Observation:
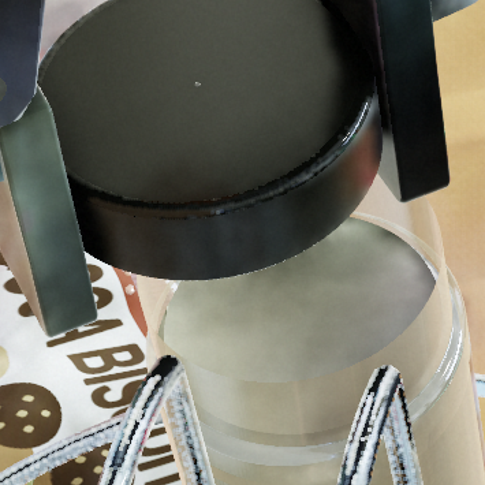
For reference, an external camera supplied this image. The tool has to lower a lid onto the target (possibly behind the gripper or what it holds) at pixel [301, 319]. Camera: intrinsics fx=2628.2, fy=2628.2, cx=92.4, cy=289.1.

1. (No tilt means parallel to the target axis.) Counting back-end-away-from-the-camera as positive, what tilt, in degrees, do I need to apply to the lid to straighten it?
-2 degrees

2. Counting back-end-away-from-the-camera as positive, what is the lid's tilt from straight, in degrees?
2 degrees

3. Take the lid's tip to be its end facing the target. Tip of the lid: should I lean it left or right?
Right.

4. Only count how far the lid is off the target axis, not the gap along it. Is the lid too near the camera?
No

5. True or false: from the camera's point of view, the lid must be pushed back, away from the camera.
False

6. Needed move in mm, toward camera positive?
12.3 mm

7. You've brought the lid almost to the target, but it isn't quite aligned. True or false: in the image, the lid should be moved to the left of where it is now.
False
